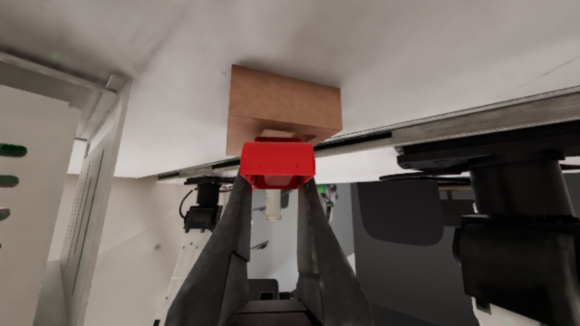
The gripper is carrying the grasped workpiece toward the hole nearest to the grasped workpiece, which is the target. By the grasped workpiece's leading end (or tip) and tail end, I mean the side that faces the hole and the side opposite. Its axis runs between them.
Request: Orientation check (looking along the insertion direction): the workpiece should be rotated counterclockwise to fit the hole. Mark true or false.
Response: False
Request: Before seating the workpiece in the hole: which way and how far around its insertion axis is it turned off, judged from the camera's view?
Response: counterclockwise 16°
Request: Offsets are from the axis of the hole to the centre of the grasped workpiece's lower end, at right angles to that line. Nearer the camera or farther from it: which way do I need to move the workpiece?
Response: Farther from it.
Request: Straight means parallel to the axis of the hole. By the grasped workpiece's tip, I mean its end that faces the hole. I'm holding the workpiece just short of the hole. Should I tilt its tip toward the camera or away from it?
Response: Toward the camera.
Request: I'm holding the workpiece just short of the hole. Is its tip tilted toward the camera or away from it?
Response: Away from the camera.
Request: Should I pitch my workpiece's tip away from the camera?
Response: No.
